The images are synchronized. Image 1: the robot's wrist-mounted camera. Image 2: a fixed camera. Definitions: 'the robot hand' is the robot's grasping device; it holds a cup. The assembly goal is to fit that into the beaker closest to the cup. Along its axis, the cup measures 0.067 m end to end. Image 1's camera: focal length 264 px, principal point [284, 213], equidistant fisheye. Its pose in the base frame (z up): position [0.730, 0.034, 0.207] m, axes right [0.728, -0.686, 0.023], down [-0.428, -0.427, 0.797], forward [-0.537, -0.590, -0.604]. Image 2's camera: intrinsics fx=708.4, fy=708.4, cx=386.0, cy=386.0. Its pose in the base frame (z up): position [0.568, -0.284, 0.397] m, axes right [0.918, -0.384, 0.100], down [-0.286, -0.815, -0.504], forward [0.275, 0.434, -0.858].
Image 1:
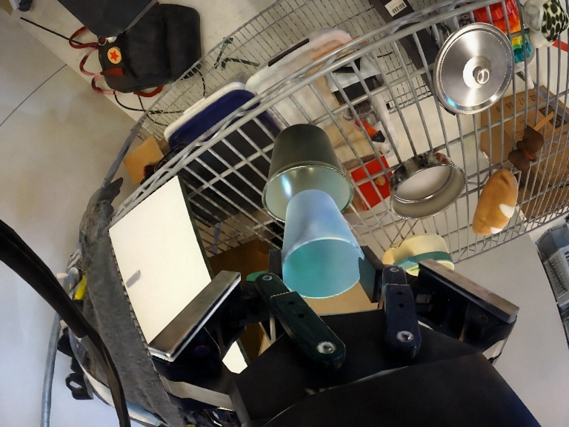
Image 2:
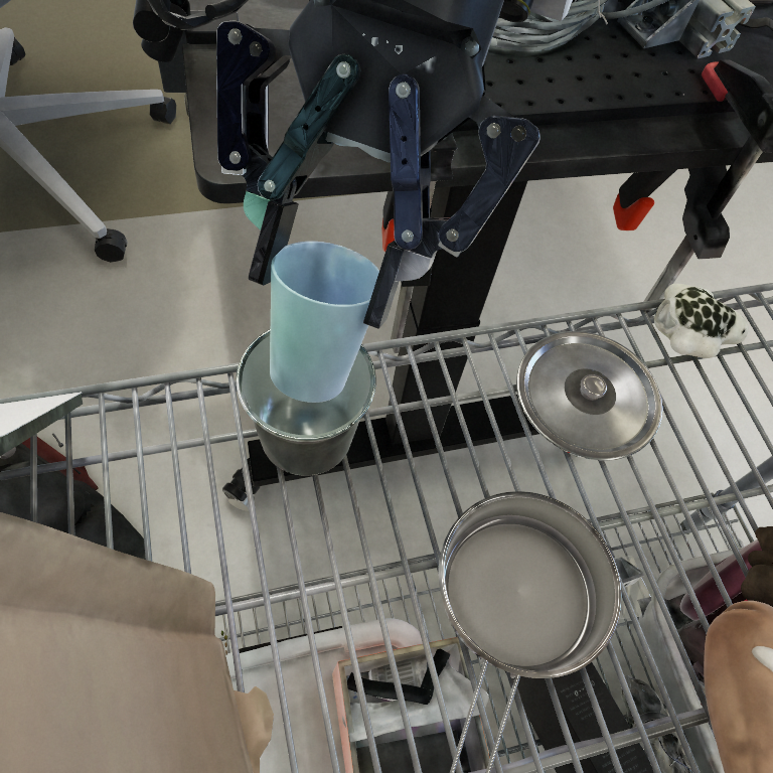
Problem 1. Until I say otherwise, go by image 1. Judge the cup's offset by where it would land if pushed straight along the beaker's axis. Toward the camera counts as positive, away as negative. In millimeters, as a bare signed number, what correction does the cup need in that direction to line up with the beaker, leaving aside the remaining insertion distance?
5
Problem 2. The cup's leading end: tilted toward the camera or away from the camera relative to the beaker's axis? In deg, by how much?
away, 20°
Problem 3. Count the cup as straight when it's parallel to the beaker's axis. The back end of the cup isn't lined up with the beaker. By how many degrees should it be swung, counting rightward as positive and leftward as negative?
-3°
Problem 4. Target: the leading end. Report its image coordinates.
[311, 210]
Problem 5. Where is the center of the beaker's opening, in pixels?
[308, 199]
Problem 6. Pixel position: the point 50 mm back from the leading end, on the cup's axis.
[320, 251]
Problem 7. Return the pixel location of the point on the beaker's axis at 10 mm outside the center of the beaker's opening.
[309, 209]
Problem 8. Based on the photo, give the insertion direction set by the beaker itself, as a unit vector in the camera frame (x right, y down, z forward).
[-0.02, -0.80, 0.60]
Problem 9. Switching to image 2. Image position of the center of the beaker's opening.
[306, 377]
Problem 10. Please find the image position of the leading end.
[307, 377]
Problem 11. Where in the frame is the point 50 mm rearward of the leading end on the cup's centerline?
[323, 299]
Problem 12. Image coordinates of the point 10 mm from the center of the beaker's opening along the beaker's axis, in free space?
[306, 367]
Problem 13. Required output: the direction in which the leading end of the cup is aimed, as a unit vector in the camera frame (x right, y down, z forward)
[-0.23, 0.74, 0.64]
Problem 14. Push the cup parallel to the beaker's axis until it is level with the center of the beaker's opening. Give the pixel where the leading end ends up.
[307, 385]
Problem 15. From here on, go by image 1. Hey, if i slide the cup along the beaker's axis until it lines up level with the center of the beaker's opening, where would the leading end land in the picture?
[310, 203]
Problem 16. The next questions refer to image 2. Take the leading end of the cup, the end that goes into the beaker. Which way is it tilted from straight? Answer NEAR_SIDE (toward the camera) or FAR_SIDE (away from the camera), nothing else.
NEAR_SIDE
